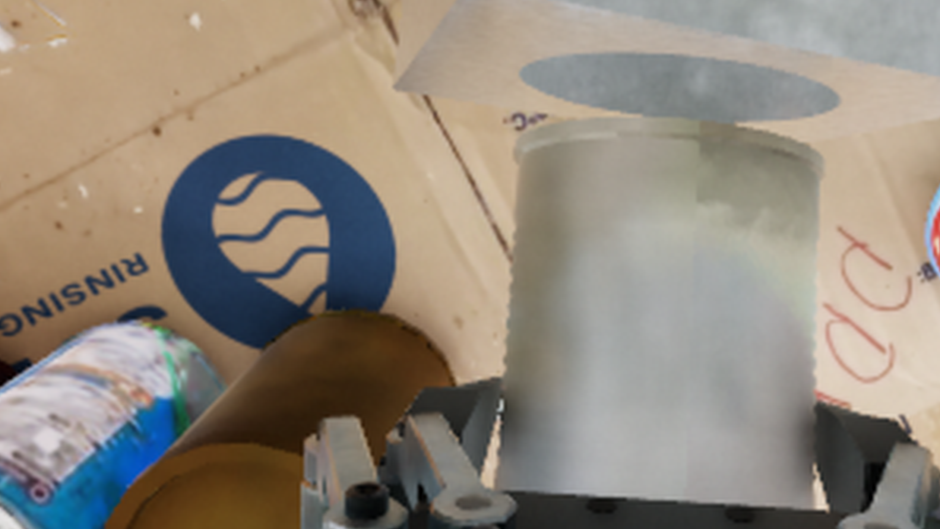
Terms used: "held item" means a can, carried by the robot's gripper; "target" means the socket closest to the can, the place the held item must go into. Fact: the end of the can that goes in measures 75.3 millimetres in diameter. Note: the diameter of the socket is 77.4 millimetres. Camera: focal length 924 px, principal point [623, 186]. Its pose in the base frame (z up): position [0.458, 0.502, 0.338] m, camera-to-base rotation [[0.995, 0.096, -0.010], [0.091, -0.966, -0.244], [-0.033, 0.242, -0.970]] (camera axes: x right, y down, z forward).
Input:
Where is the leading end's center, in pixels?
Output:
[668, 158]

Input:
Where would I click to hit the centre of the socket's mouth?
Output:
[678, 92]

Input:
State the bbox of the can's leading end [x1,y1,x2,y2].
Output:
[515, 116, 823, 189]

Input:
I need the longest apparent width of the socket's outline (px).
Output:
322

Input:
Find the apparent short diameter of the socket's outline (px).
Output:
65

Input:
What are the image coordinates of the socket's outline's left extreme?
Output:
[520, 78]

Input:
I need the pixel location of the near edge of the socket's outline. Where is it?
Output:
[681, 53]

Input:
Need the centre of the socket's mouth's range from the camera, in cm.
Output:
22.8 cm

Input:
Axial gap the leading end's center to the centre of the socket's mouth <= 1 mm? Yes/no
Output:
no

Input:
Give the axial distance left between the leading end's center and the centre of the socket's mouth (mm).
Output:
16.0

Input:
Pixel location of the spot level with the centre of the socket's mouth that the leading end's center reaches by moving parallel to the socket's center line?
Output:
[674, 94]

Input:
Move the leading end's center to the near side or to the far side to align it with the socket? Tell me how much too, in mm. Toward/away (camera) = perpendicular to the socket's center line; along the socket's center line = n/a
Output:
Can't tell exactly from this view: somewhere between 15.0 mm to the near side and 2.0 mm to the far side. I'd look again from closer, or from another side.

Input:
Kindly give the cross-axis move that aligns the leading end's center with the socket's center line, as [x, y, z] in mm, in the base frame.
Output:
[0.8, 1.0, 2.9]

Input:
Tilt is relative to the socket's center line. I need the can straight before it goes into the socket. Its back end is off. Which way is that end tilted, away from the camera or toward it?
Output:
Toward the camera.

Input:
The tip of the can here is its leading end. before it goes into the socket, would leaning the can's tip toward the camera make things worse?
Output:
no

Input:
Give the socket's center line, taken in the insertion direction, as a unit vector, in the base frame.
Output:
[0.00, 0.94, -0.34]

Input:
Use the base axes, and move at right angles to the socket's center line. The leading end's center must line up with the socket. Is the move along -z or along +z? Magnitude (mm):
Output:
Hard to tell from this view: probably between 7.0 mm -z and 10.0 mm +z. I'd look again from closer, or from another side.

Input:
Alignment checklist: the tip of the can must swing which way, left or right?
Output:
right

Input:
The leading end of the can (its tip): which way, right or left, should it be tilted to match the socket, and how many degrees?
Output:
Right, 2°
